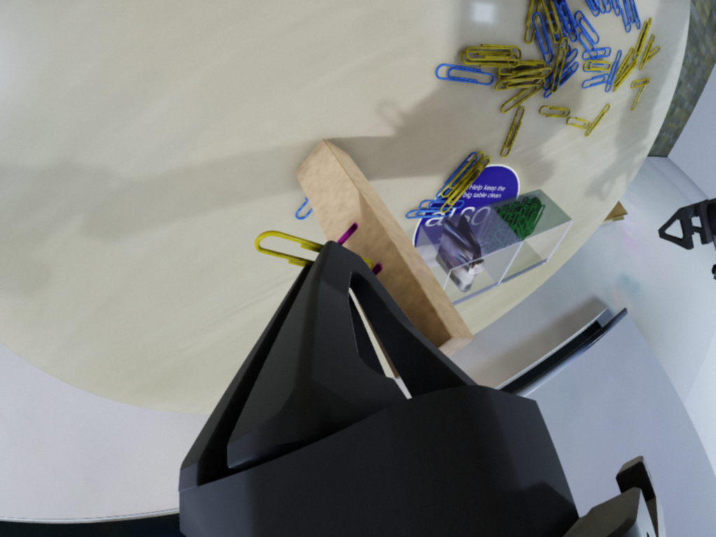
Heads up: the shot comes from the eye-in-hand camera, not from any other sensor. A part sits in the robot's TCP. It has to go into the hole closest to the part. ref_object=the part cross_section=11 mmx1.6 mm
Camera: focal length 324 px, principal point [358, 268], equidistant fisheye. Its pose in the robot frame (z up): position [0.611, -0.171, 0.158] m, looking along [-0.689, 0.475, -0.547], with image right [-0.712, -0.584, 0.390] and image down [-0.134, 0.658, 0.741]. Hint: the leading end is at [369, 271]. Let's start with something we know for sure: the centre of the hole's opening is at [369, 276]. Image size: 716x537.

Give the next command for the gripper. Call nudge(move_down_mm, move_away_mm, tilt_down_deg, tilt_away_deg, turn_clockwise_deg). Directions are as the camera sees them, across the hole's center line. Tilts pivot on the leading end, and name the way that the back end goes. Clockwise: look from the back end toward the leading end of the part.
nudge(1.9, 3.4, -1, 0, -4)

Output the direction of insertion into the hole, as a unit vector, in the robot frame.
[-1.00, 0.09, 0.00]

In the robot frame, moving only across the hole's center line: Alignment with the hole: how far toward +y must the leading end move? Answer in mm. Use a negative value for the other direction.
3.6

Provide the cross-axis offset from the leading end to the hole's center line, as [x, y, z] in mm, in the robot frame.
[0.3, 3.6, -1.6]

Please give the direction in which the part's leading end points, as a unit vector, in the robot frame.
[-1.00, 0.07, -0.01]
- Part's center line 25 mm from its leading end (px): [321, 258]
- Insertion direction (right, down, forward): [0.66, 0.19, 0.73]
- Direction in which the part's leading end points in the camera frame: [0.67, 0.18, 0.72]
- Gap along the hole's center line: 4.9 mm
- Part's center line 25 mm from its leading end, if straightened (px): [321, 256]
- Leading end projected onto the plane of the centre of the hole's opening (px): [377, 273]
